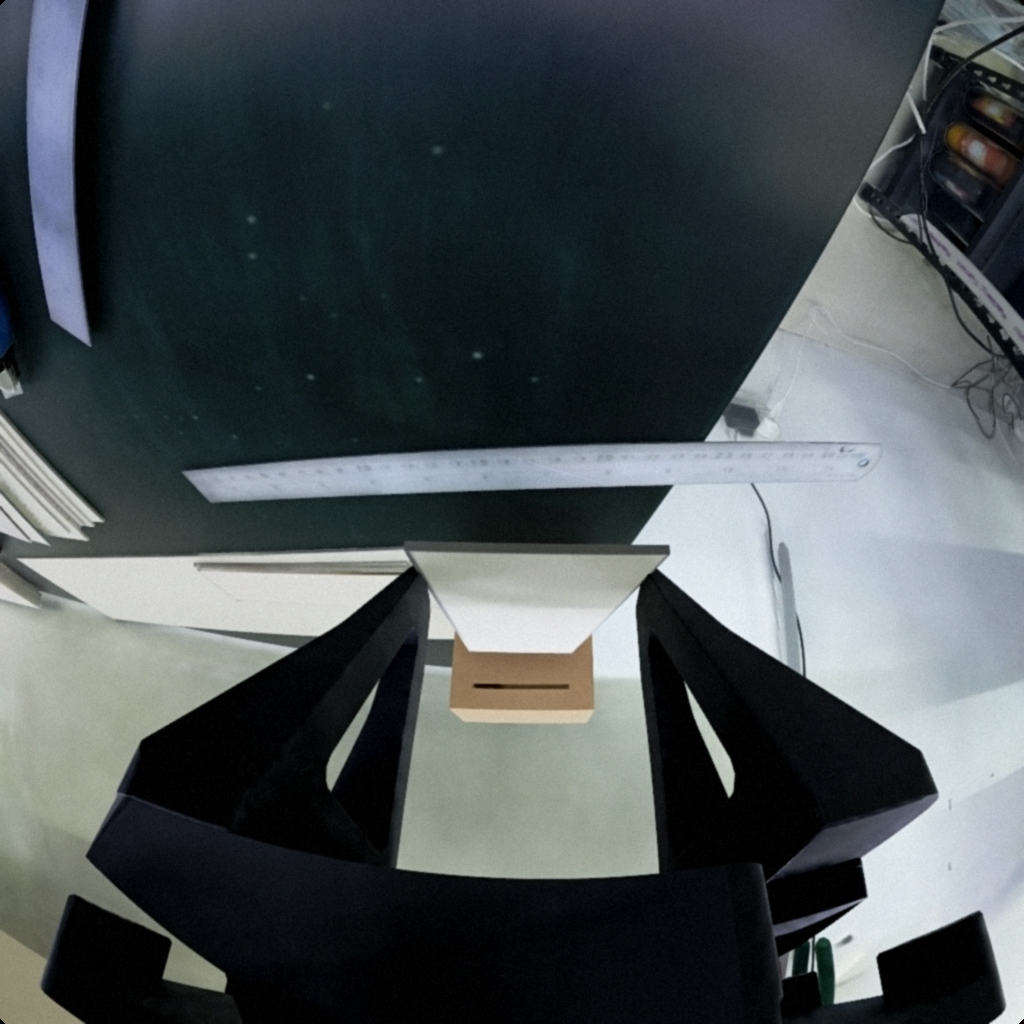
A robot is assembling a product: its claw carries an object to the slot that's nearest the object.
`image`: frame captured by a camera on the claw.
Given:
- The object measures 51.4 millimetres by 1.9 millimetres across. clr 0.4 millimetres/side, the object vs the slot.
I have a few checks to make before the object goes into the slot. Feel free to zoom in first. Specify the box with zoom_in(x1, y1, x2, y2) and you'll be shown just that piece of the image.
zoom_in(290, 290, 730, 730)
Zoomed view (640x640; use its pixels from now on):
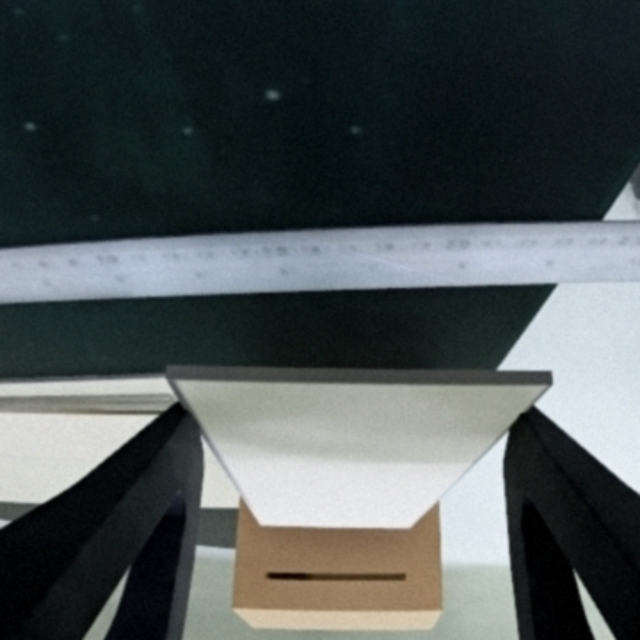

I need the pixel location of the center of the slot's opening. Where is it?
[335, 577]

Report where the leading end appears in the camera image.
[335, 524]

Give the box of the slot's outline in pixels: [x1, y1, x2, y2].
[265, 572, 405, 580]

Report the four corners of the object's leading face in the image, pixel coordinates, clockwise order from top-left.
[261, 520], [409, 522], [409, 528], [260, 525]

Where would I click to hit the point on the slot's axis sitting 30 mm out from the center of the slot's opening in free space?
[331, 558]

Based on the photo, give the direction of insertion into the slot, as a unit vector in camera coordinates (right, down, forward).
[0.06, 0.53, 0.85]

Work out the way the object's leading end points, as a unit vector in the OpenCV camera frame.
[0.00, 0.39, 0.92]

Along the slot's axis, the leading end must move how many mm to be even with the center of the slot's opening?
Can't tell exactly when looking along the axis: about 7 to 35 mm. A side view would settle it.

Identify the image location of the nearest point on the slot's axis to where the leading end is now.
[331, 562]

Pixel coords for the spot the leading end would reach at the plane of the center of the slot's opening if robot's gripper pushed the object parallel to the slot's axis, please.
[338, 542]

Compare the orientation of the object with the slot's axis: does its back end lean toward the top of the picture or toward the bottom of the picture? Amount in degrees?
down, 9 degrees

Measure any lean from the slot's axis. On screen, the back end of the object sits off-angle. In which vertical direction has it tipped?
Down

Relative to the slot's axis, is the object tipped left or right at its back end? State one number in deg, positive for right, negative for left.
4

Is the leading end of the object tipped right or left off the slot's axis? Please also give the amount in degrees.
left, 4 degrees

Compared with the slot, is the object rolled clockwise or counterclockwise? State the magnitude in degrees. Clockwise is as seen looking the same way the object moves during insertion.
0 degrees

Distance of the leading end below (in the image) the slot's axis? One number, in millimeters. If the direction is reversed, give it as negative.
-13.4
